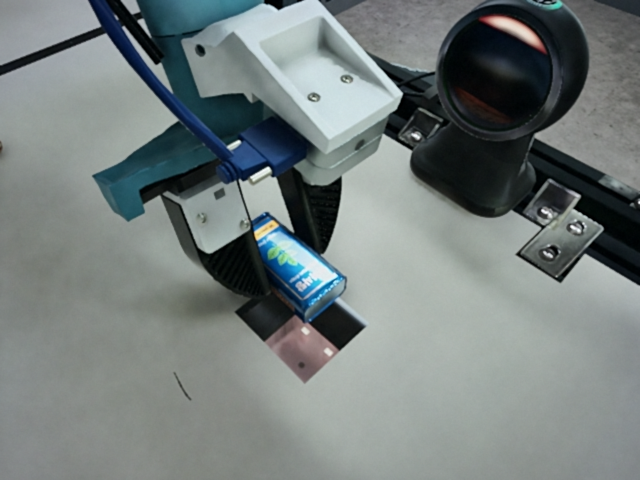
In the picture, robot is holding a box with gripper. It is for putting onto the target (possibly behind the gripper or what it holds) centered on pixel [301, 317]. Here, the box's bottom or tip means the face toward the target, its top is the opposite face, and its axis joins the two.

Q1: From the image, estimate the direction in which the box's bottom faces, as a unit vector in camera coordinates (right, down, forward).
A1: [-0.03, 0.62, 0.78]
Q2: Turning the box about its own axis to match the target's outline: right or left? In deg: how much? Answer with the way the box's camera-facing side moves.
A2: 0 degrees
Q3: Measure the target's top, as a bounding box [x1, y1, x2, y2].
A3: [232, 262, 370, 384]
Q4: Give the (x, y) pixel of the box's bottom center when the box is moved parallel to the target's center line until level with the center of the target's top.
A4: [286, 283]
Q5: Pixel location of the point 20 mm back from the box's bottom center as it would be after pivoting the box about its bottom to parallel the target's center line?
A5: [285, 255]
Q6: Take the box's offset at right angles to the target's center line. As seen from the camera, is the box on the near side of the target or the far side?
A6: far
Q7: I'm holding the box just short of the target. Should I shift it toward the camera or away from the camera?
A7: I should shift it toward the camera.
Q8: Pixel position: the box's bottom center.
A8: [285, 273]
